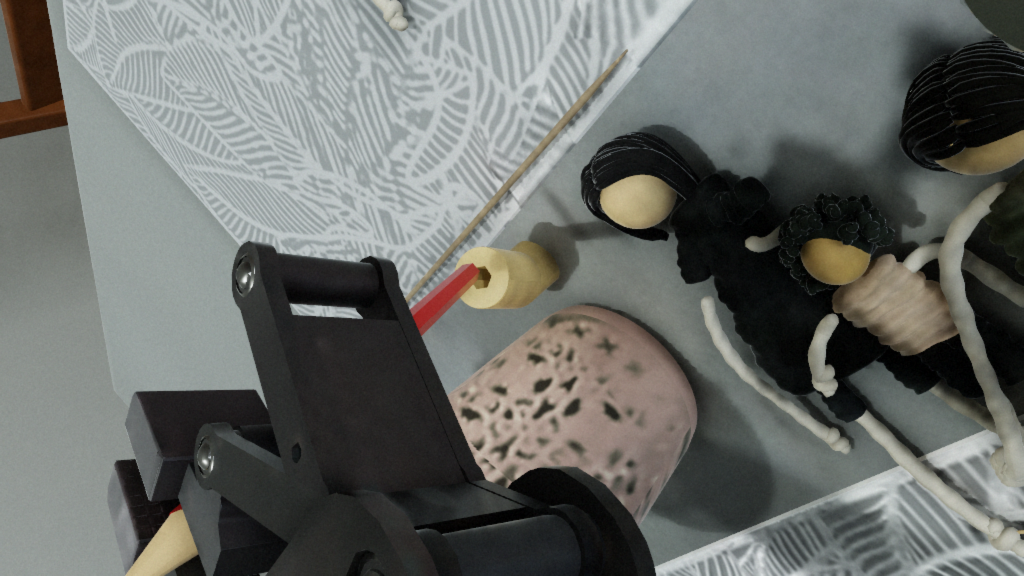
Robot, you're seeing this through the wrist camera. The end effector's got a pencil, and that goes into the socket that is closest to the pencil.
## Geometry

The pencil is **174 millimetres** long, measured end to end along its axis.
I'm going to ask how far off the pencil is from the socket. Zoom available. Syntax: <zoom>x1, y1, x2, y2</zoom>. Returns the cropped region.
<zoom>410, 220, 520, 330</zoom>
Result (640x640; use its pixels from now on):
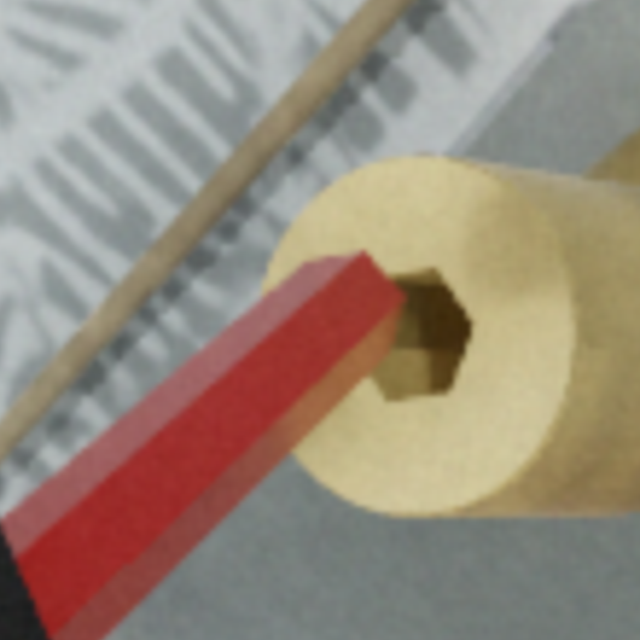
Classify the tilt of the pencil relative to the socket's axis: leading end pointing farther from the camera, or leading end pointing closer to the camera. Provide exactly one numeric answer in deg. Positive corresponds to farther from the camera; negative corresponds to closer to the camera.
14
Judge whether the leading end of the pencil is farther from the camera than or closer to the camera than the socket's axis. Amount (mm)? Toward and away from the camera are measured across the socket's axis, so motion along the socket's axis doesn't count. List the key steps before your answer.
Leading end at x=350, y=304, socket at x=411, y=335
Gap along the axis ≈ 10.0 mm
Pushed straight in, it lands at x=427, y=310
Its miss has a component of 13.6 px closer to the camera
Scale that way ≈ 14.45 px/mm
Offset = 13.6 / 14.45 = 0.9 mm
Answer: 0.9 mm closer
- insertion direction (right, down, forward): [0.42, 0.02, 0.91]
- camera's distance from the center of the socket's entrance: 26.2 cm
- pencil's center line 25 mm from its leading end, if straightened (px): x=132, y=285
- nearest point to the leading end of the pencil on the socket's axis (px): x=334, y=329
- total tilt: 20 degrees
